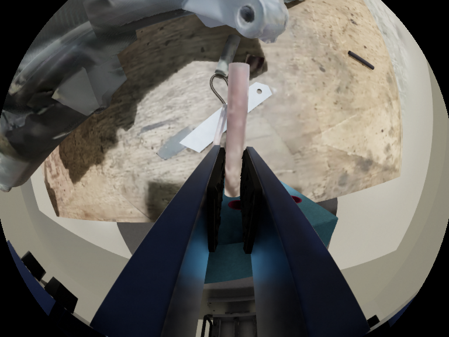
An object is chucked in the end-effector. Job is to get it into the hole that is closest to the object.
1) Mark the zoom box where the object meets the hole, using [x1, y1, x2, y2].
[180, 120, 290, 230]
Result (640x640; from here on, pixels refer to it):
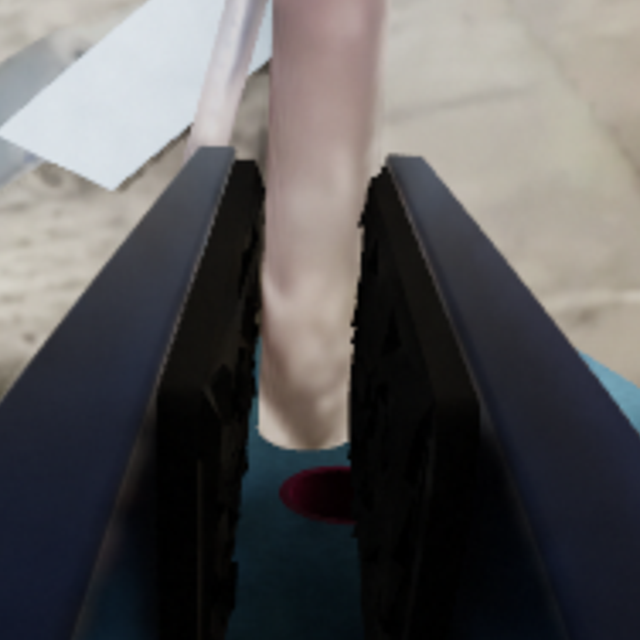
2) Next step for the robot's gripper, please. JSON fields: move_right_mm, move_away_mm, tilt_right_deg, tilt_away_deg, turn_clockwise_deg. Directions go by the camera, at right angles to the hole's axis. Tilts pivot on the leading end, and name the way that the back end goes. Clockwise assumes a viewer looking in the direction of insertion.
{"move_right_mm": 4.5, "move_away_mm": -3.3, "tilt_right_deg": 0, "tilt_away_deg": 8, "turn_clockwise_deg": 0}
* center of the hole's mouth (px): [347, 494]
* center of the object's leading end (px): [308, 426]
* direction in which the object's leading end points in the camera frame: [-0.03, 0.92, 0.39]
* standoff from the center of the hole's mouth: 5.8 mm
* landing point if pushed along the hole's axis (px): [304, 476]
